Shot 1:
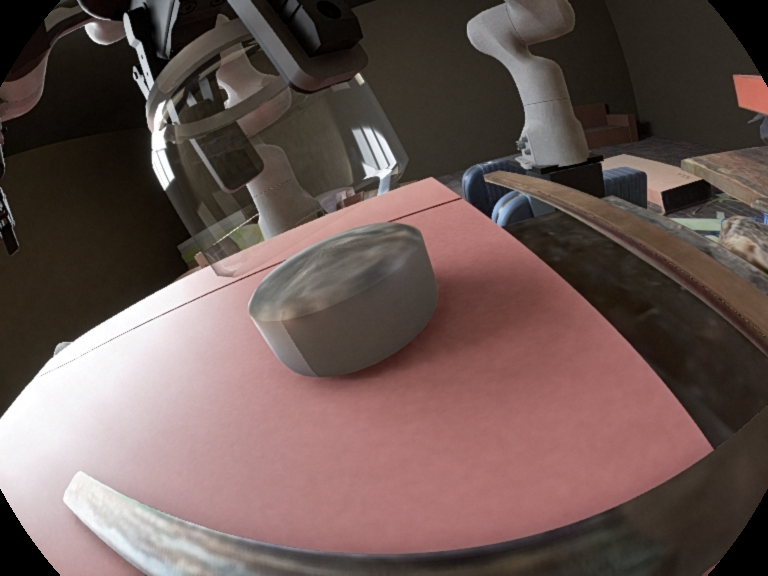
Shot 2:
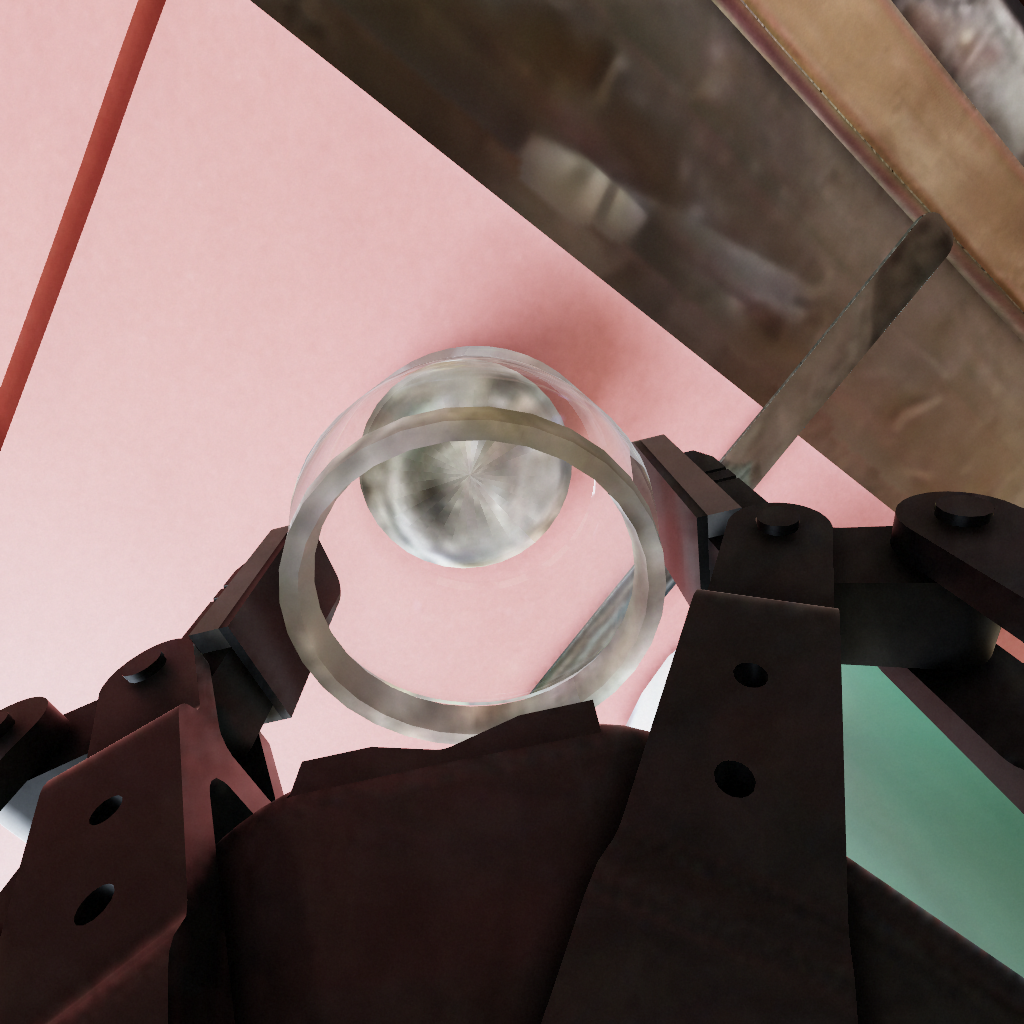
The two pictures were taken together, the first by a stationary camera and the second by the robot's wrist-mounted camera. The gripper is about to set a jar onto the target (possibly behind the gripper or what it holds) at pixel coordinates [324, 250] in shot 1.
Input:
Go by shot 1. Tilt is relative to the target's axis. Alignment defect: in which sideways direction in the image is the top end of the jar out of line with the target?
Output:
Left
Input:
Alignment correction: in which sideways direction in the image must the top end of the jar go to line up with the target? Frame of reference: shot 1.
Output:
Right
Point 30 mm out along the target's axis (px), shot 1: (290, 174)
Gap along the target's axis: 1.2 cm
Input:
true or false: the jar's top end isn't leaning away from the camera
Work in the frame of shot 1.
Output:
false
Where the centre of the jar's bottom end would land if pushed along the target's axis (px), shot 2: (476, 472)
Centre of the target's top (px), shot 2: (470, 475)
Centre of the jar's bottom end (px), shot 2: (479, 481)
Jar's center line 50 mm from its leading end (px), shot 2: (478, 569)
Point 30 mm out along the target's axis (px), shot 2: (478, 502)
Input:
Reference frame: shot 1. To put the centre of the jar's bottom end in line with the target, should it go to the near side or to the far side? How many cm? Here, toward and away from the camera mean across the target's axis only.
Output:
Far side, 0.2 cm
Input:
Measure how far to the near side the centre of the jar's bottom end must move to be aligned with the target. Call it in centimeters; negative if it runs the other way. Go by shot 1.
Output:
-0.2
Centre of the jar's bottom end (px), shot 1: (314, 220)
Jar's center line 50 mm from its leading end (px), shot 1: (246, 101)
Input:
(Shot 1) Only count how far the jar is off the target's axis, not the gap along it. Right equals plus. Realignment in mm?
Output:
-1 mm
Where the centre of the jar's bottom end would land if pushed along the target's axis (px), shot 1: (328, 249)
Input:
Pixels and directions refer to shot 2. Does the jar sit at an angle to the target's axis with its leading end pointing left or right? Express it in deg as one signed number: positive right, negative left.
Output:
5
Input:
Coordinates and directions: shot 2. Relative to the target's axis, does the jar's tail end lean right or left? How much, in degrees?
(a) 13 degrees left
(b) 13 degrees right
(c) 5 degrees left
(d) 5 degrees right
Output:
c
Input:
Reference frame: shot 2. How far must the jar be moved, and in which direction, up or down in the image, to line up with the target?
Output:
1 mm down
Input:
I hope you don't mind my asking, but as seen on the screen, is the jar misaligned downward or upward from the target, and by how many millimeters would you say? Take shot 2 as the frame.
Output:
Upward, 1 mm
